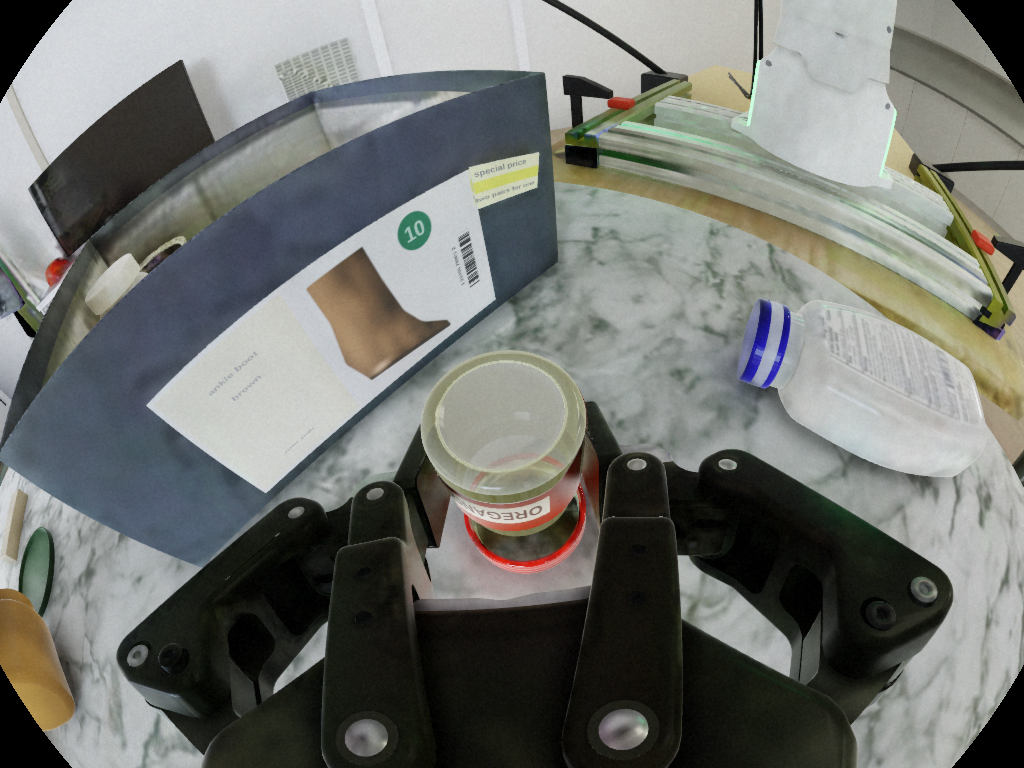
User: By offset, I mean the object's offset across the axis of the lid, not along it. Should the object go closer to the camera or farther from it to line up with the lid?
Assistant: Closer

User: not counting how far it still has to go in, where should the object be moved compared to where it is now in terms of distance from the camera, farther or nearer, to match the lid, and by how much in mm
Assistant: nearer, 9.1 mm
